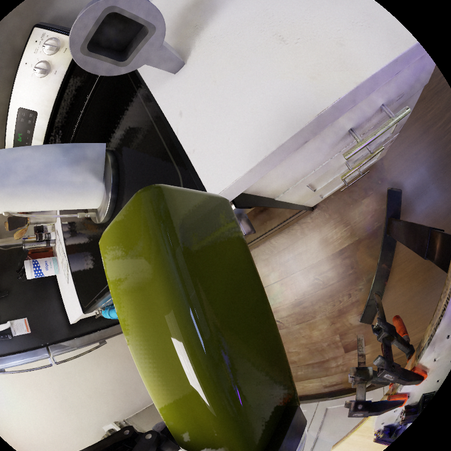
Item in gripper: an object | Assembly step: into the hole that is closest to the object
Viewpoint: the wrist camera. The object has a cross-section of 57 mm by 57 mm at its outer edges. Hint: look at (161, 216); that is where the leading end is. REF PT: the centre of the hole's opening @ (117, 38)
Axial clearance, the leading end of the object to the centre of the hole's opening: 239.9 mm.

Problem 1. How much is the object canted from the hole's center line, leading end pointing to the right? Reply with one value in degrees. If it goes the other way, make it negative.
0

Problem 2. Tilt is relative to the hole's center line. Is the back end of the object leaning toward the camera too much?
Yes

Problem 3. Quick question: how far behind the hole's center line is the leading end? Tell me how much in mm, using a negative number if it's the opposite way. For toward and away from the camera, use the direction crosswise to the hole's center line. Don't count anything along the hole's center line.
4

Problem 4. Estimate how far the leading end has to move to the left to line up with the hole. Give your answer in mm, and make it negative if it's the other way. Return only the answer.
0

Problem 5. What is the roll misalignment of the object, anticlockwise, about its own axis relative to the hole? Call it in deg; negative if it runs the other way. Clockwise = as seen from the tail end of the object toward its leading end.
-1

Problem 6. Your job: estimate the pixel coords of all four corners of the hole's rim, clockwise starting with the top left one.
(110, 9), (151, 29), (124, 63), (84, 50)

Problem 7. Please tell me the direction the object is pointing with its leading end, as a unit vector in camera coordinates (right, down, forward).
[-0.33, -0.91, 0.26]

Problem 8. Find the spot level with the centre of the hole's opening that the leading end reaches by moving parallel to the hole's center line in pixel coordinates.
(118, 40)

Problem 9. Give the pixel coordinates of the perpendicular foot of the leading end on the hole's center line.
(160, 214)
